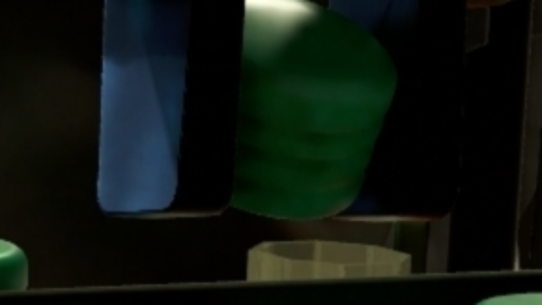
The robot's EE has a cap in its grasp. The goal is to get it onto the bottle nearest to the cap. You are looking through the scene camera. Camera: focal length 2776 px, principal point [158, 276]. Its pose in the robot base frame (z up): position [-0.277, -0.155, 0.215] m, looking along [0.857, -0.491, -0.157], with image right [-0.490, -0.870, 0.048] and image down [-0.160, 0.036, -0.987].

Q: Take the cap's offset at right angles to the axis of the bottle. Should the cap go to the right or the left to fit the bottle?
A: It should go to the right.
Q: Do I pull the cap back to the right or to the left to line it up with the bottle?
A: right
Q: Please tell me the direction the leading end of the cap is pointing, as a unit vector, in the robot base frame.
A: [0.43, 0.02, -0.90]
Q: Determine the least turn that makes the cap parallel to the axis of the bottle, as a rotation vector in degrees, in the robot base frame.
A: [-1, 25, 0]
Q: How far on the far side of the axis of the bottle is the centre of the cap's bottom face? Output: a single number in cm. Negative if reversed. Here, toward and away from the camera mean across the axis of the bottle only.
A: -0.9
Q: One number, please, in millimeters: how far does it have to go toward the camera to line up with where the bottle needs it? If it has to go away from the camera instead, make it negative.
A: -9 mm
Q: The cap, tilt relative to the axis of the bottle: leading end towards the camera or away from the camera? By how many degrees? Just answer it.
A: away, 21°
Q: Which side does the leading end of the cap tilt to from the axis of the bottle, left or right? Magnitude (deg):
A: left, 14°
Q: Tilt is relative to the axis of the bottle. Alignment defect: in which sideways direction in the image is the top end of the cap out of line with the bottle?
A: Right
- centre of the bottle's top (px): [330, 252]
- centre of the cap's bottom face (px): [255, 164]
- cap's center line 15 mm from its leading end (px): [291, 57]
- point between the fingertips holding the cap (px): [273, 207]
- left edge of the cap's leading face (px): [152, 135]
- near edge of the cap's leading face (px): [240, 213]
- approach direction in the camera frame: [-0.05, 0.99, 0.16]
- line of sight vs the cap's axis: 63°
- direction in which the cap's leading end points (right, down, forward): [-0.27, 0.82, 0.50]
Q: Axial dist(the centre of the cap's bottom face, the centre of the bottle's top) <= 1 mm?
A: no
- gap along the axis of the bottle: 1.1 cm
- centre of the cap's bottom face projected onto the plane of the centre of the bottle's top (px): [250, 258]
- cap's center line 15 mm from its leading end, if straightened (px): [261, 40]
